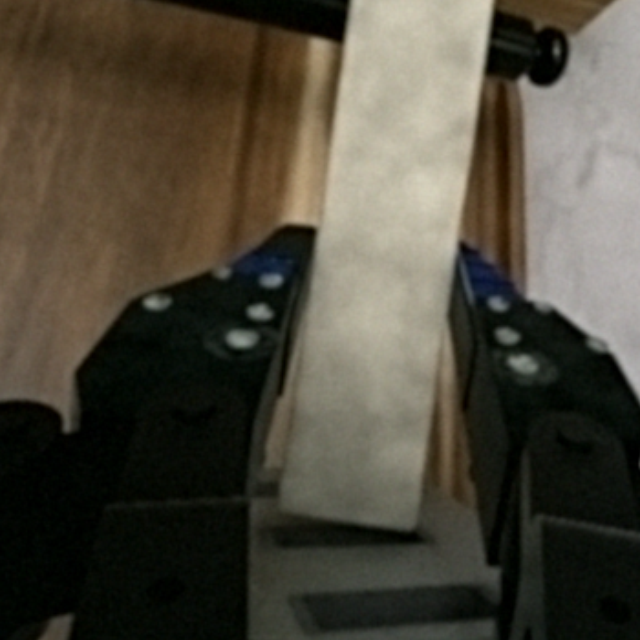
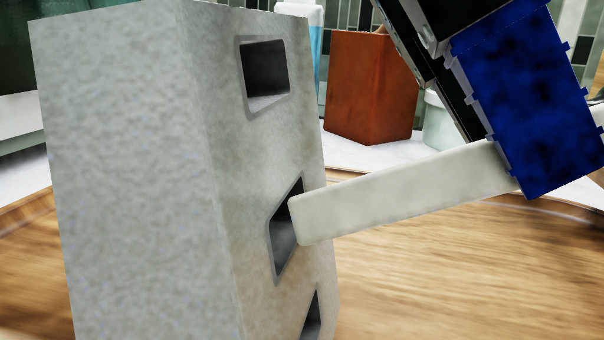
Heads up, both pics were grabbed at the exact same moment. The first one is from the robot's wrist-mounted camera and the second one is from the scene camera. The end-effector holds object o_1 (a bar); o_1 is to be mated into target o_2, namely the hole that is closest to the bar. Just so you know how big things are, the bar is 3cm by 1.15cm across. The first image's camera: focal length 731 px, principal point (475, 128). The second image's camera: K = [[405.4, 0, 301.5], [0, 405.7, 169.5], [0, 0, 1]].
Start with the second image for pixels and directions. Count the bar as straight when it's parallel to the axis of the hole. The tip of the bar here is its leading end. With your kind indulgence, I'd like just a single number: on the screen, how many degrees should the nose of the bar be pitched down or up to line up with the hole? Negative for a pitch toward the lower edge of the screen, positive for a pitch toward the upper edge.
+14°
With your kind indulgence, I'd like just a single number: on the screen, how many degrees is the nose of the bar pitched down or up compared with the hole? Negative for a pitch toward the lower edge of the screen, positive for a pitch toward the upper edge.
-14°
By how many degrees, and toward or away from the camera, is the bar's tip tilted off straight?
3 degrees, away from the camera.
